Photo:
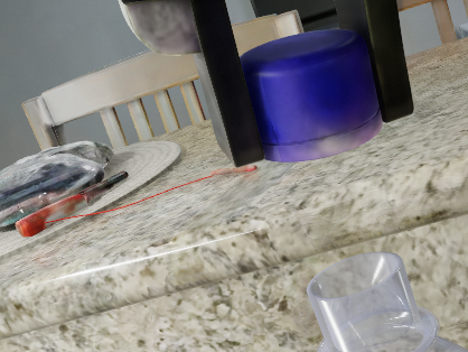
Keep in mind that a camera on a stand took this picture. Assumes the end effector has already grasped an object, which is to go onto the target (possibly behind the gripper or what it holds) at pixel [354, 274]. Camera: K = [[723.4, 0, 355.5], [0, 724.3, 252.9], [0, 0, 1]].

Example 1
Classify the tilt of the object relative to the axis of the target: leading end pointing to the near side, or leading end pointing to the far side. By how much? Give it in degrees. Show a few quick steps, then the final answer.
If it were straight, the object would be seen about 78° from end-on
It's seen about 72° from end-on
Its top leans 78 - 72 = 6° to the near side, so its leading end points to the far side
=> 6° to the far side
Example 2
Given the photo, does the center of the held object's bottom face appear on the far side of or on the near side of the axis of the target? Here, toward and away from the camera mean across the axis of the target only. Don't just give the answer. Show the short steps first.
Leading end at (318, 136), target at (354, 274)
Gap along the axis ≈ 35.5 mm
Pushed straight on, it lands at (364, 268)
Its miss has a component of 2.6 px to the far side
Scale that way ≈ 1.54 px/mm
Offset = 2.6 / 1.54 = 1.7 mm
=> far side
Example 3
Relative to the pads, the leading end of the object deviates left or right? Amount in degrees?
0°
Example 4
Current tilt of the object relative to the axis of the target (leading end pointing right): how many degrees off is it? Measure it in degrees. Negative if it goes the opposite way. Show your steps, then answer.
Leading end at (318, 136)
20 mm back along its center line: (299, 51)
If it were straight, that would be at (289, 52)
The difference has a component of 9.8 px right
At about 4.49 px/mm, that's 9.8 / 4.49 = 2.2 mm
Its top leans asin(2.2 / 20) = 6° that way, so its leading end points left
=> -6
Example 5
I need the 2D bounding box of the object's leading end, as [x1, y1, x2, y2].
[253, 112, 382, 163]
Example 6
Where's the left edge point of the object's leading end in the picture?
(253, 151)
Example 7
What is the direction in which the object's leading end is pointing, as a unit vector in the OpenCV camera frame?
[0.19, 0.86, 0.47]
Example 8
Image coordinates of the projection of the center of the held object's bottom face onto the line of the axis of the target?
(306, 141)
